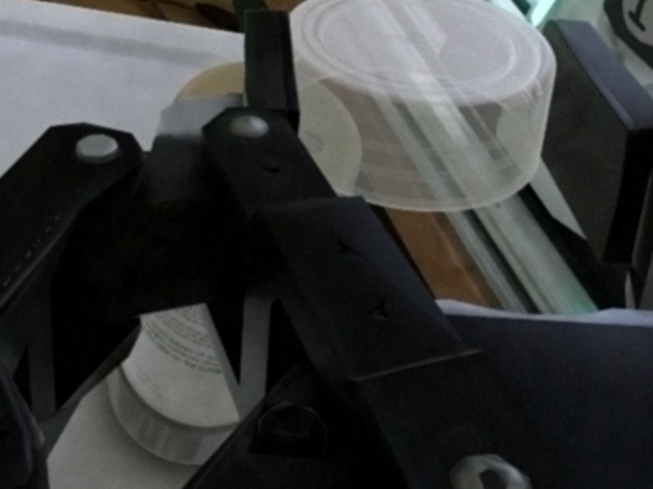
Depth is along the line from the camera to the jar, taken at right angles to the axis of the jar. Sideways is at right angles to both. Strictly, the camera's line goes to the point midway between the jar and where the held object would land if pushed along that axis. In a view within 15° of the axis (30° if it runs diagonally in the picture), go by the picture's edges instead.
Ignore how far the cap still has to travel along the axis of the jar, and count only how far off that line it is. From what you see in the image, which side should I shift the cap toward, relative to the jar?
The left
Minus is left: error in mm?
23 mm
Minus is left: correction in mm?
-23 mm
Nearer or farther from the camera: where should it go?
farther
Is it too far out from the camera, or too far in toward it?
Too far in toward the camera, 13 mm.
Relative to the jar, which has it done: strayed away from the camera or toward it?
toward
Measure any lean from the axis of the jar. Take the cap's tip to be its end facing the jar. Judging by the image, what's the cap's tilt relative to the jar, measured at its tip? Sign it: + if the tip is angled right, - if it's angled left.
12°
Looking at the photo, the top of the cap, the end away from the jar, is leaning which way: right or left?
left
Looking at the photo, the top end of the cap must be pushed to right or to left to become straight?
right
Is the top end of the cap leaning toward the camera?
No
